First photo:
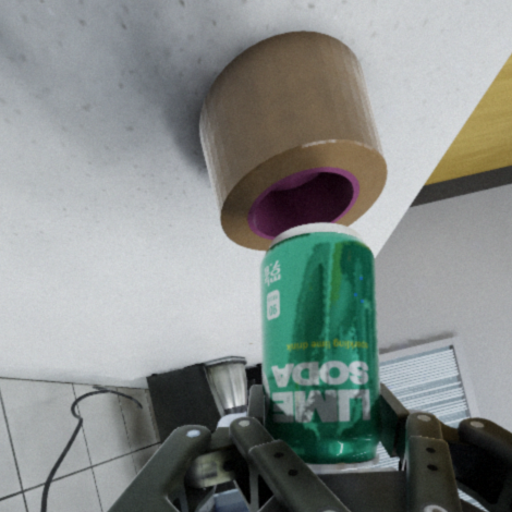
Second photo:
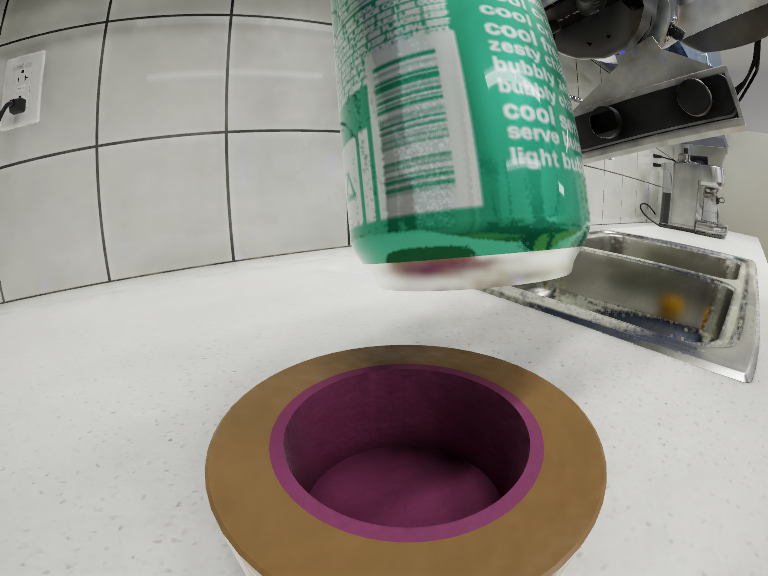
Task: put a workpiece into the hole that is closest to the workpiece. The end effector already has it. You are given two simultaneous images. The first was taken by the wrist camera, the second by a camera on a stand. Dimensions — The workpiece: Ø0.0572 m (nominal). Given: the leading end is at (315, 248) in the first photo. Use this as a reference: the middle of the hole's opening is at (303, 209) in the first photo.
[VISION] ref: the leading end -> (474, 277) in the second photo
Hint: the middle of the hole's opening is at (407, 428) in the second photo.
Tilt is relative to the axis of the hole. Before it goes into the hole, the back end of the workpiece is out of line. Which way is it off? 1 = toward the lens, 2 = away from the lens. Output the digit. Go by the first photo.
1
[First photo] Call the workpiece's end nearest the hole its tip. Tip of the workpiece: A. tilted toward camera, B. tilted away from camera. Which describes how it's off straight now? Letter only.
B
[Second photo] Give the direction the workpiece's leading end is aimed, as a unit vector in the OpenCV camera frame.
[0.10, 0.99, 0.10]
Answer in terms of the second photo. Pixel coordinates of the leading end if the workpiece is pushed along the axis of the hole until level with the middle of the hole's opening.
(465, 393)
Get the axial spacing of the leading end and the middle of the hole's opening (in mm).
32.8
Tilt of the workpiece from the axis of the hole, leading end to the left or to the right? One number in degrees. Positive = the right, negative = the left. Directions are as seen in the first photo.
11
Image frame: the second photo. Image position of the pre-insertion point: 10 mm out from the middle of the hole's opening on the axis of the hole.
(408, 393)
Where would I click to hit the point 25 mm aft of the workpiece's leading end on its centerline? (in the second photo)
(464, 175)
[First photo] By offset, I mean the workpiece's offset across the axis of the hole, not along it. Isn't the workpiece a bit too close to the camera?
Yes
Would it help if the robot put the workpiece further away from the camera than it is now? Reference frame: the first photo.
Yes
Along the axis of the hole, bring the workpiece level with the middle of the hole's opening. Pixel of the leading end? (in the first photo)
(300, 185)
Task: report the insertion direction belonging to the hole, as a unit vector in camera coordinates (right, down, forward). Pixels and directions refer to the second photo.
[0.01, 0.96, 0.28]
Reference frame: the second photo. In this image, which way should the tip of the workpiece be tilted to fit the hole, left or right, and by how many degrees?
Left, 7 degrees
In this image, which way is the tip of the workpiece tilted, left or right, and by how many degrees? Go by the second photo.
Right, 7 degrees
